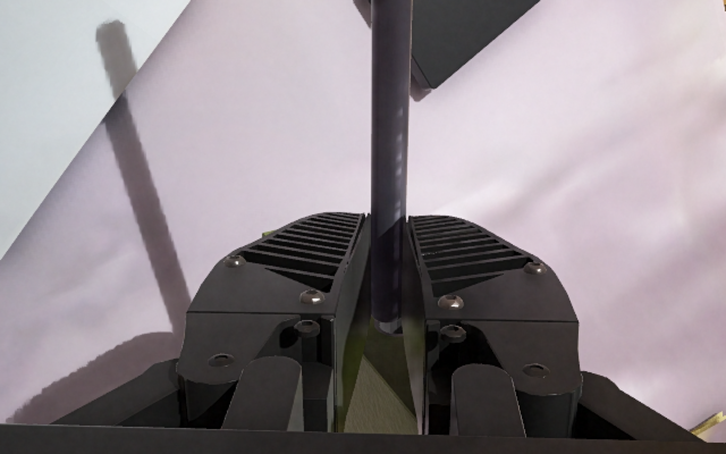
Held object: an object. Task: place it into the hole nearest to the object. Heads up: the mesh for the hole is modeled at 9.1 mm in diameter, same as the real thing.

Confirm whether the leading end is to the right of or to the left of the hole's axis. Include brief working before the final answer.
Leading end at [386, 315], hole at [396, 323]
Gap along the axis ≈ 5.0 mm
Pushed straight in, it lands at [386, 332]
Its miss has a component of 9.7 px left
Scale that way ≈ 4.03 px/mm
Offset = 9.7 / 4.03 = 2.4 mm
Final answer: Left
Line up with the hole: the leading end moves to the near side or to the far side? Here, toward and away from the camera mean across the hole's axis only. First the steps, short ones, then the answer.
Leading end at [386, 315], hole at [396, 323]
Gap along the axis ≈ 5.0 mm
Pushed straight in, it lands at [386, 332]
Its miss has a component of 9.4 px to the near side
Scale that way ≈ 2.36 px/mm
Offset = 9.4 / 2.36 = 4.0 mm
Final answer: Far side
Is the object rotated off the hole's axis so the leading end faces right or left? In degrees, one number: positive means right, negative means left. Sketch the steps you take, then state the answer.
Leading end at [386, 315]
50 mm back along its center line: [390, 116]
If it were straight, that would be at [388, 117]
The difference has a component of 1.2 px right
At about 4.76 px/mm, that's 1.2 / 4.76 = 0.3 mm
Its tail end leans asin(0.3 / 50) = 0° that way
Final answer: 0
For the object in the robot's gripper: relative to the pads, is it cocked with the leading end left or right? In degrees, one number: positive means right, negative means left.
0
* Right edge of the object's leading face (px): [403, 316]
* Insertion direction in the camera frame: [0.01, 0.89, 0.46]
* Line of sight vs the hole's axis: 55°
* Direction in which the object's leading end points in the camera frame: [0.00, 0.89, 0.45]
